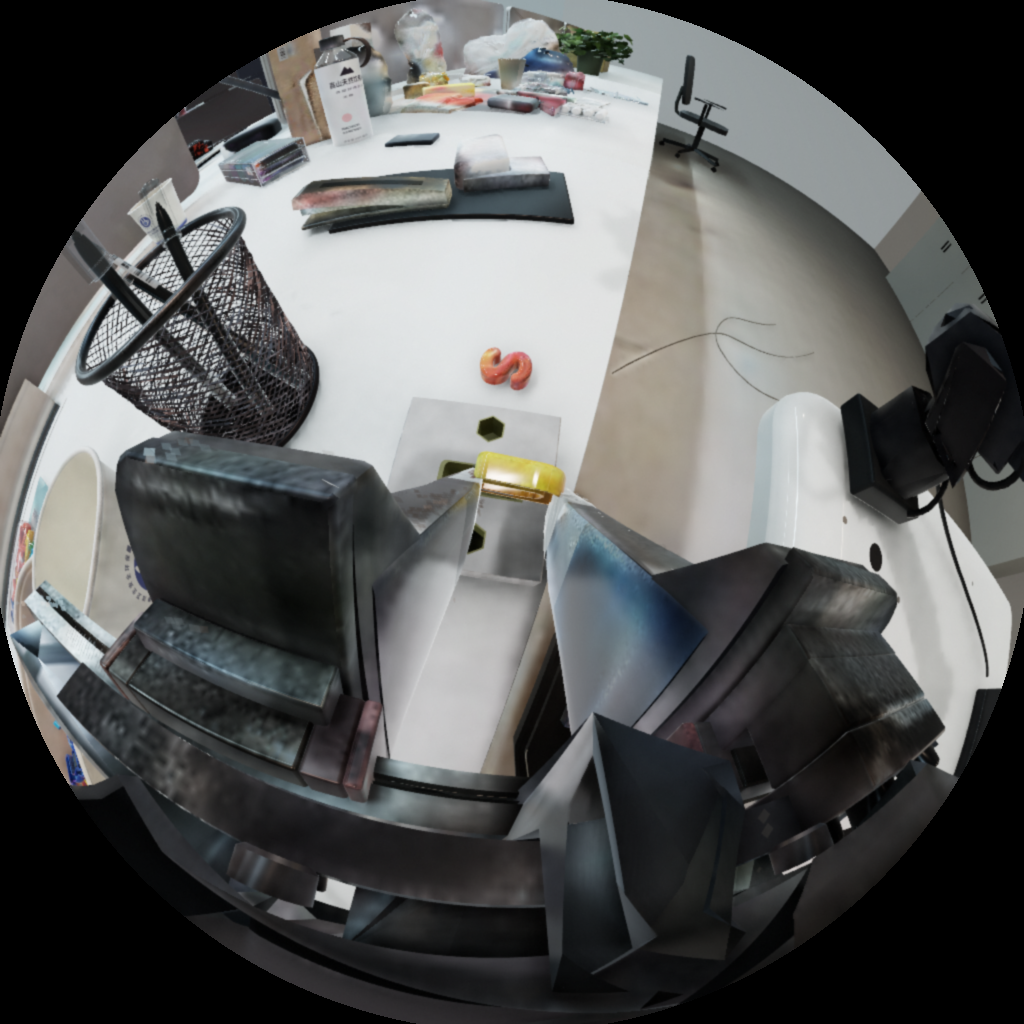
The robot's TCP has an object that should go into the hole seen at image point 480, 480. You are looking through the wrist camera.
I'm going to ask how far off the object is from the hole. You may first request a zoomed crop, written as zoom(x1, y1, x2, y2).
zoom(390, 370, 620, 600)
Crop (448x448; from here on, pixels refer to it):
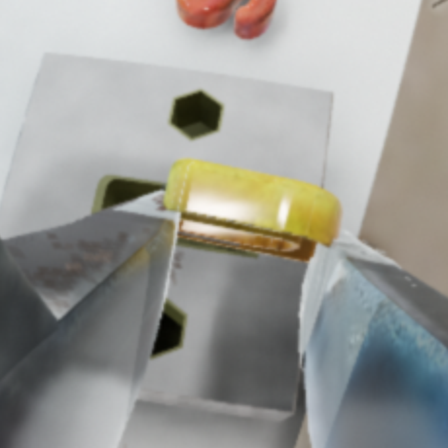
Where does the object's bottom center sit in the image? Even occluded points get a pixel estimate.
[243, 226]
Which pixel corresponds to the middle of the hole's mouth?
[176, 214]
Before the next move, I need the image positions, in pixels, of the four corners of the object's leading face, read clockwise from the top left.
[172, 189], [320, 219], [312, 264], [163, 234]
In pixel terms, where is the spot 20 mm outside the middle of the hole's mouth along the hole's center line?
[172, 169]
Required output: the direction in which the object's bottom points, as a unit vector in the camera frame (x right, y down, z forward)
[-0.11, 0.11, 0.99]
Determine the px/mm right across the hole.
5.6
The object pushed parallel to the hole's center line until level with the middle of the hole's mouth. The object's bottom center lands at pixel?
[237, 256]
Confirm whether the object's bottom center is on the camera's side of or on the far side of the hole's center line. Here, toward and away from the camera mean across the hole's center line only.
Camera's side
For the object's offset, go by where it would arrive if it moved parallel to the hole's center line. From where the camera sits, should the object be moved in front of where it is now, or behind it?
behind
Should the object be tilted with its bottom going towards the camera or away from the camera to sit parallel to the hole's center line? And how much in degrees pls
Towards, 8.6 deg
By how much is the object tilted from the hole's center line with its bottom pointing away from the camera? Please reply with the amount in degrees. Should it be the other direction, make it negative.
8.6
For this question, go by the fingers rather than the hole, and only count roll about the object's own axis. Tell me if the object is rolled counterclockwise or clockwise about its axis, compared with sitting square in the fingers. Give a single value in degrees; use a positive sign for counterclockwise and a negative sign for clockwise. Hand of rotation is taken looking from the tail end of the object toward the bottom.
-0.4
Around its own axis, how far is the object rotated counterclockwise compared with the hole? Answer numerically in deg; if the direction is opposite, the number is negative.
-1.1
